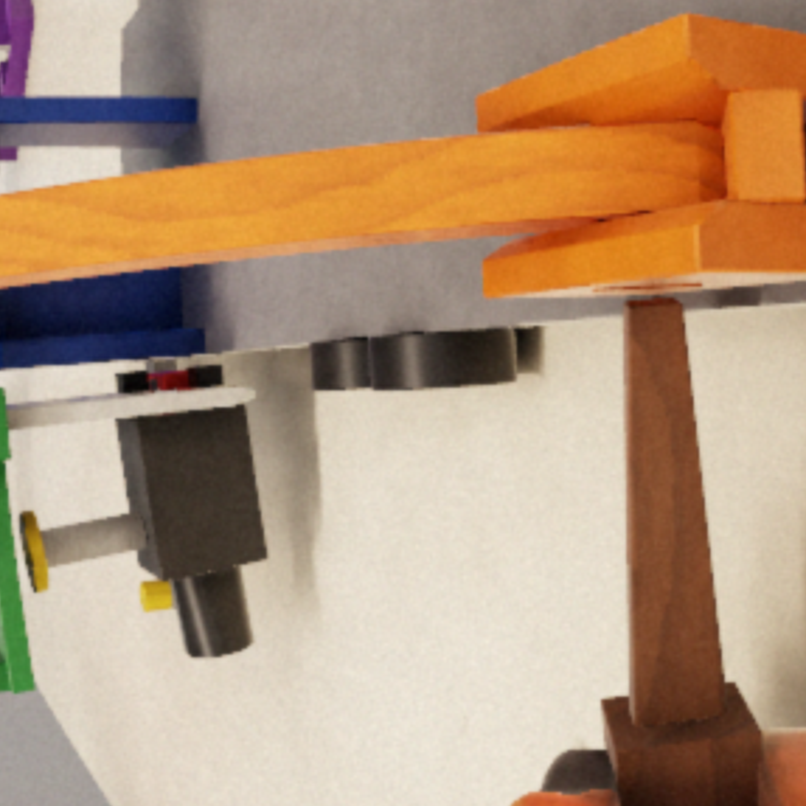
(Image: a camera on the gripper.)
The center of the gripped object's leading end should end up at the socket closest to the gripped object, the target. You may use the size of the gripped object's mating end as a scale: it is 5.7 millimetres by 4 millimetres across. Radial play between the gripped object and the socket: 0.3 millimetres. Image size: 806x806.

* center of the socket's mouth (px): (647, 285)
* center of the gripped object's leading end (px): (652, 301)
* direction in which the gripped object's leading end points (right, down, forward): [-0.06, -0.97, -0.25]
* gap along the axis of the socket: 1.5 mm
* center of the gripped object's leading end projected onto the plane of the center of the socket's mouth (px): (651, 284)
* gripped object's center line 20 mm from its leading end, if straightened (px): (667, 526)
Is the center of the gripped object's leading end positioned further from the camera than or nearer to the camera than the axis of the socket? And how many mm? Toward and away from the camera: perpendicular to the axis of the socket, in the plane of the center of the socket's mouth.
Hard to tell from this view: probably between 12.0 mm nearer and 12.0 mm further. A closer look or another angle would help.
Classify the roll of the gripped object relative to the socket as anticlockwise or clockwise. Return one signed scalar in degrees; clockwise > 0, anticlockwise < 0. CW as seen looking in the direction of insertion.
10
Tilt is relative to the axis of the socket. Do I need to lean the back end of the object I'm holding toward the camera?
Yes.
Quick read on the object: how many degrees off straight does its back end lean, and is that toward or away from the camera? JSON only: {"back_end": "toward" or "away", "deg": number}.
{"back_end": "away", "deg": 9}
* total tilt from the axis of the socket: 9 degrees
